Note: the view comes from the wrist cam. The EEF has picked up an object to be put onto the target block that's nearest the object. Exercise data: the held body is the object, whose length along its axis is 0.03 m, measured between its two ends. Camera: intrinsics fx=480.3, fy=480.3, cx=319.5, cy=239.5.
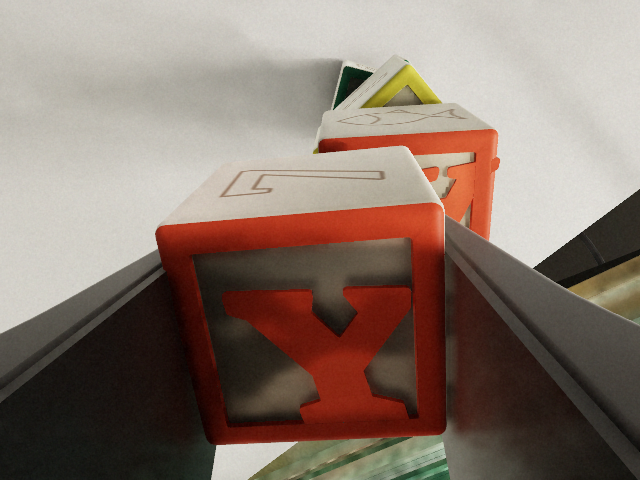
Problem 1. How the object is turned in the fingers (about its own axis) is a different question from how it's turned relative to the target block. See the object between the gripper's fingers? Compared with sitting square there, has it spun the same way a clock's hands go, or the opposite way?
It has spun the opposite way to a clock's hands, by 2°.

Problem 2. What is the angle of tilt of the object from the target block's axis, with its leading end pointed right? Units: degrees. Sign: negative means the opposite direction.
0

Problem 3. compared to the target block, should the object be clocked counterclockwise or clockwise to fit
clockwise

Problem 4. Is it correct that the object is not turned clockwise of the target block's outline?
Yes

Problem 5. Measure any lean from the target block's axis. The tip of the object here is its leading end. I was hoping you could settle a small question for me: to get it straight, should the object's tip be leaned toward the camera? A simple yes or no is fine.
Yes

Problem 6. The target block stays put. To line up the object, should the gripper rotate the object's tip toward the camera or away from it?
Rotate the tip 2° toward the camera.
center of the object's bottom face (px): [322, 240]
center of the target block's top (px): [407, 218]
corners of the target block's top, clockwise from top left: [316, 137], [503, 128], [488, 290], [326, 295]
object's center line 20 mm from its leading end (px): [316, 297]
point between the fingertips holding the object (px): [314, 233]
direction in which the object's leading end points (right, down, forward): [0.05, -0.38, 0.92]

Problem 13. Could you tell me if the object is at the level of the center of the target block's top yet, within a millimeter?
no
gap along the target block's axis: 6 mm
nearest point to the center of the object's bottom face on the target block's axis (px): [411, 231]
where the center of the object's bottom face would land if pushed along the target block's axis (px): [324, 227]
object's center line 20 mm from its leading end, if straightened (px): [317, 302]
